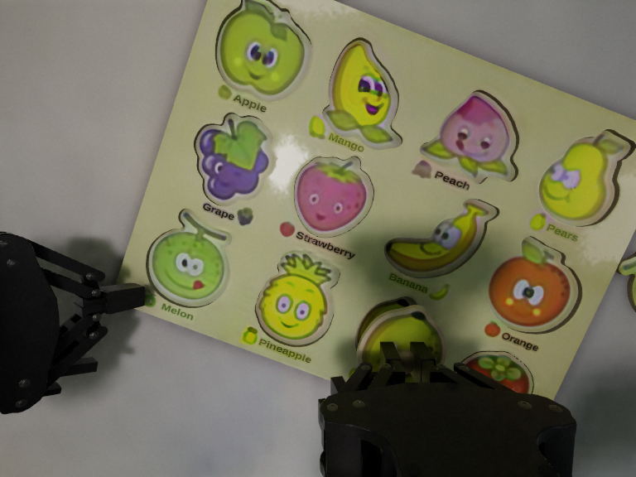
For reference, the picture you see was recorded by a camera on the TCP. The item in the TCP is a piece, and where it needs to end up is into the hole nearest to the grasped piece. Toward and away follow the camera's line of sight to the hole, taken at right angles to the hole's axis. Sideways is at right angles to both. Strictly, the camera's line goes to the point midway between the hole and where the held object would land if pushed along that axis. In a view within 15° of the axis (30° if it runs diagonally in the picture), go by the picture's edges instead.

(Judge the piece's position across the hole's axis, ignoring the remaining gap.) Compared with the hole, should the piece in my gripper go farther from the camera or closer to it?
It should go farther from the camera.
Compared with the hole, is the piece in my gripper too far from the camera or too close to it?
It's too close to the camera.
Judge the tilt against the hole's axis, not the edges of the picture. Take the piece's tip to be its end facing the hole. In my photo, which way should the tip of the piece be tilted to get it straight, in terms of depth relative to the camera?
Away from the camera
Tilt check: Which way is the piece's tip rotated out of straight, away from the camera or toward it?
The tip is rotated 4° toward the camera.
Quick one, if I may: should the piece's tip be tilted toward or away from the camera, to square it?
Away
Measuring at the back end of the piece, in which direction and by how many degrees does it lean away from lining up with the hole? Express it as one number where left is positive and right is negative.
+3°
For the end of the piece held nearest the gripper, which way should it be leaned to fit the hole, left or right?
right
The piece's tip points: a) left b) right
b
